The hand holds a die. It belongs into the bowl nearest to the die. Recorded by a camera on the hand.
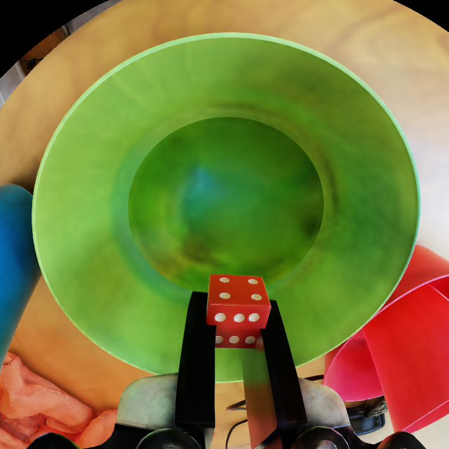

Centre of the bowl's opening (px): [229, 273]
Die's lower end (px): [233, 295]
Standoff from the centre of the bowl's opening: 1.0 mm
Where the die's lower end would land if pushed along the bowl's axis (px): [233, 293]
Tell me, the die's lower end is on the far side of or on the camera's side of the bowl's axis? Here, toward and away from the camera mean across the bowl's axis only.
Far side
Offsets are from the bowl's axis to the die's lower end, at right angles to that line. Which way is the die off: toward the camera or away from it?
Away from the camera, 7.2 mm.
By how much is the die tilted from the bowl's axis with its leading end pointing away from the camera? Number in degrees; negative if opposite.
7
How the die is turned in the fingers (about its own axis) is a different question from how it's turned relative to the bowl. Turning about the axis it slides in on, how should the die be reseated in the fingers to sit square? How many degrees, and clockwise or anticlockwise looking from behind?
4 degrees clockwise
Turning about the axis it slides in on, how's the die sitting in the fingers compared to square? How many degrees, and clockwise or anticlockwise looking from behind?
4 degrees anticlockwise
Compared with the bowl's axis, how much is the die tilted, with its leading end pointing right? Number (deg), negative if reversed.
-1
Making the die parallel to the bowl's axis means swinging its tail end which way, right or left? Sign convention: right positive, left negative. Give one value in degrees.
-1
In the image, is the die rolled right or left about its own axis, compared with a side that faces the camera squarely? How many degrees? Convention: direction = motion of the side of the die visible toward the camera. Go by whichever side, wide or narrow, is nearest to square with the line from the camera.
Right, 13°
